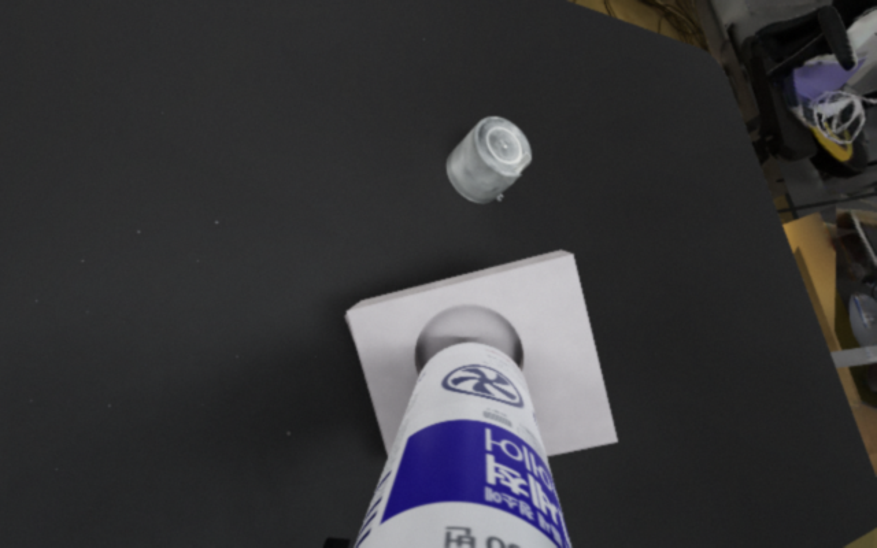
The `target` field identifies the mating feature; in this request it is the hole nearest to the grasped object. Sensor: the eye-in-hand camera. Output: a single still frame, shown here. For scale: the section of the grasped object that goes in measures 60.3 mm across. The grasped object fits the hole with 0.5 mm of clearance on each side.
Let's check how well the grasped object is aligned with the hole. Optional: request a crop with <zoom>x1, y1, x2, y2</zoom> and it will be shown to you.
<zoom>340, 158, 730, 548</zoom>
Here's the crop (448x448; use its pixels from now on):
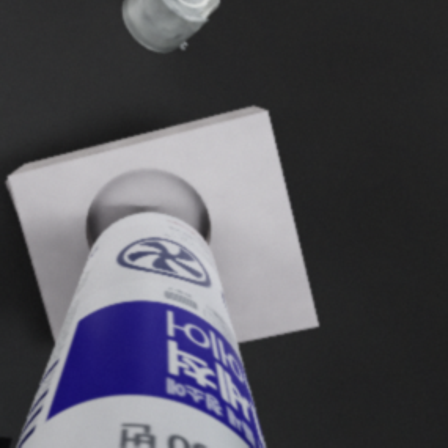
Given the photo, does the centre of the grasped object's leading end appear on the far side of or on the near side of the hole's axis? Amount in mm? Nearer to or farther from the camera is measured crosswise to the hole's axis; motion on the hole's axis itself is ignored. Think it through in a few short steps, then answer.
Leading end at (151,270), hole at (147,230)
Gap along the axis ≈ 8.9 mm
Pushed straight in, it lands at (151,264)
Its miss has a component of 33.7 px to the far side
Scale that way ≈ 1.97 px/mm
Offset = 33.7 / 1.97 = 17.1 mm
=> Far side, 17.1 mm
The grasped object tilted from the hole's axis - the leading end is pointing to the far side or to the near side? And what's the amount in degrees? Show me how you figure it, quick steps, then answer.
Leading end at (151,270)
50 mm back along its center line: (148,321)
If it were straight, that would be at (149,320)
The difference has a component of 1.3 px to the far side
At about 2.49 px/mm, that's 1.3 / 2.49 = 0.5 mm
Its tail end leans asin(0.5 / 50) = 1° that way, so its leading end points to the near side
=> Near side, 1 degree
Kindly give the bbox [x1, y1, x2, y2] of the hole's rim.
[85, 168, 211, 290]
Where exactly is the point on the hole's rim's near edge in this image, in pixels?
(150,168)
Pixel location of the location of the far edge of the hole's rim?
(144,290)
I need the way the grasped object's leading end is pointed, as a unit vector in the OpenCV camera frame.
[0.09, -0.13, 0.99]
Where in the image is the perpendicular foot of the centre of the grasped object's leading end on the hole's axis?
(147,235)
